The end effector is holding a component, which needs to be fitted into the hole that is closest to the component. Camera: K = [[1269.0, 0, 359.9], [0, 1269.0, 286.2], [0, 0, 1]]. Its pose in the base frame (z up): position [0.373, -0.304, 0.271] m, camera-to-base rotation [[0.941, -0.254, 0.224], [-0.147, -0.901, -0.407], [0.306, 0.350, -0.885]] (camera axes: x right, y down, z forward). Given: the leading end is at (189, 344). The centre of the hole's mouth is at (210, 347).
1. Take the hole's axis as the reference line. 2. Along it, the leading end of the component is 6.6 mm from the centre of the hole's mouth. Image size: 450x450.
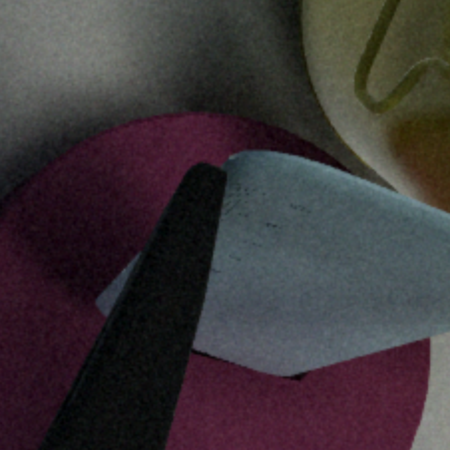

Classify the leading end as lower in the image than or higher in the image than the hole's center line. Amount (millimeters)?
0.4 mm higher

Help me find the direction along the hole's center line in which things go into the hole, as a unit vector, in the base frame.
[-0.12, -0.40, -0.91]

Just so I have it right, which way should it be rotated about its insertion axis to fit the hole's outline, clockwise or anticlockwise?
Anticlockwise

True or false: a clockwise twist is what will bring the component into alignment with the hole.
False

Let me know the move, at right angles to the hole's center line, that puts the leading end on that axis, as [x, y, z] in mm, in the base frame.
[4.9, -1.9, 0.2]

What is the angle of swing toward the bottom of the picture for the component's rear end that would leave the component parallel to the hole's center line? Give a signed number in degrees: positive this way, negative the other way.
+4

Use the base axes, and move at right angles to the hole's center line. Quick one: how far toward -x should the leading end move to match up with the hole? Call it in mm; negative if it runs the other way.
-4.9

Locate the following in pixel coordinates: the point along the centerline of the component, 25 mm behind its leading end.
(219, 329)

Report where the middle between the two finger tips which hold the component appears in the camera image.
(376, 245)

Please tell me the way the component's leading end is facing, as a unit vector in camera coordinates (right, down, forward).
[-0.32, 0.14, 0.94]

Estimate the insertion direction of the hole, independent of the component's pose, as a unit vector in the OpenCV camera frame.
[-0.33, 0.07, 0.94]

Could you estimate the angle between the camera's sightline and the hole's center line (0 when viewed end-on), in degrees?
13

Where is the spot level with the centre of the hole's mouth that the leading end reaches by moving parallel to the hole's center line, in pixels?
(182, 345)
